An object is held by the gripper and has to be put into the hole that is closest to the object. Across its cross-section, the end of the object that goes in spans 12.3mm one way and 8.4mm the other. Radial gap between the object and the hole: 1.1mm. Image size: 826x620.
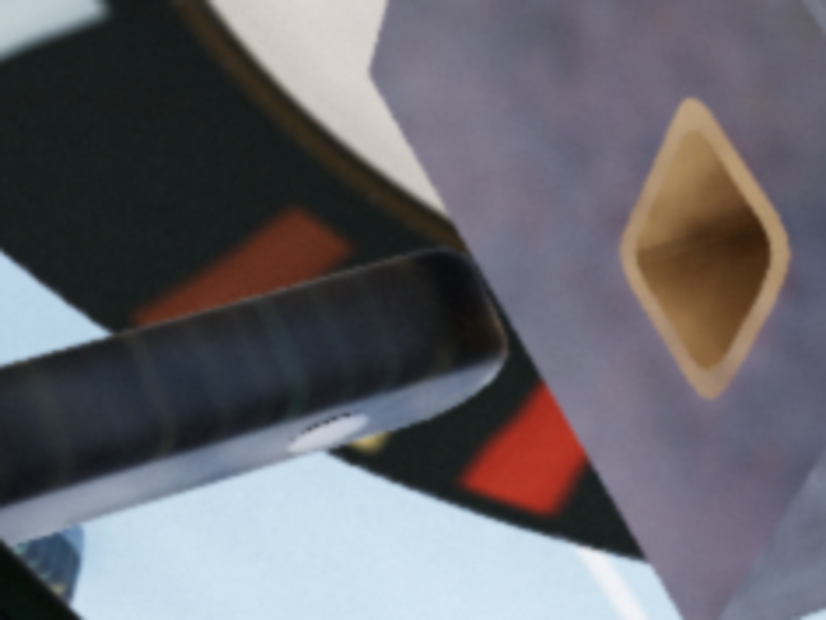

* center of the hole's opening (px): (701,254)
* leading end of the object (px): (479,320)
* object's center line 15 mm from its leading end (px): (274,379)
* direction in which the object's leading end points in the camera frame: [0.88, -0.24, 0.41]
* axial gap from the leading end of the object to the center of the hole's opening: 0.0094 m
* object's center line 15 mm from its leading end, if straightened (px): (270,385)
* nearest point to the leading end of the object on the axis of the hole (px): (568,295)
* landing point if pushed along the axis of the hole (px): (603,282)
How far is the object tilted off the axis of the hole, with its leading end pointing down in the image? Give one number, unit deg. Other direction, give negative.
1
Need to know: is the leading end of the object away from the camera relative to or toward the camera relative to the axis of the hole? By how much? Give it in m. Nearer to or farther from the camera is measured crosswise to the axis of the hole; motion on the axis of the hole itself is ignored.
0.0134 m away
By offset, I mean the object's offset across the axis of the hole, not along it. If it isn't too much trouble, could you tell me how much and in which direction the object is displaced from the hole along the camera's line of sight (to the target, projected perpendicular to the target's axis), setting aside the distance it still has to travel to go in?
13.4 mm away from the camera
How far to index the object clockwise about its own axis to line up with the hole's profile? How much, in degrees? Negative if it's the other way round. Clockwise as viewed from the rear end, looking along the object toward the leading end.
-13
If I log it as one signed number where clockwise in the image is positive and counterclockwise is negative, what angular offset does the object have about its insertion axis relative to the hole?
13°
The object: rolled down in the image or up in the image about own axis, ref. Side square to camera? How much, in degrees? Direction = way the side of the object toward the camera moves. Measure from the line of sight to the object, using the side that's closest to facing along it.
16° up
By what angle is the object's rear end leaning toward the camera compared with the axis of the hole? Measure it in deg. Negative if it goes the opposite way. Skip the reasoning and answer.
3
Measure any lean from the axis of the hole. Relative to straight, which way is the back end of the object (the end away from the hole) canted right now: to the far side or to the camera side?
Camera side
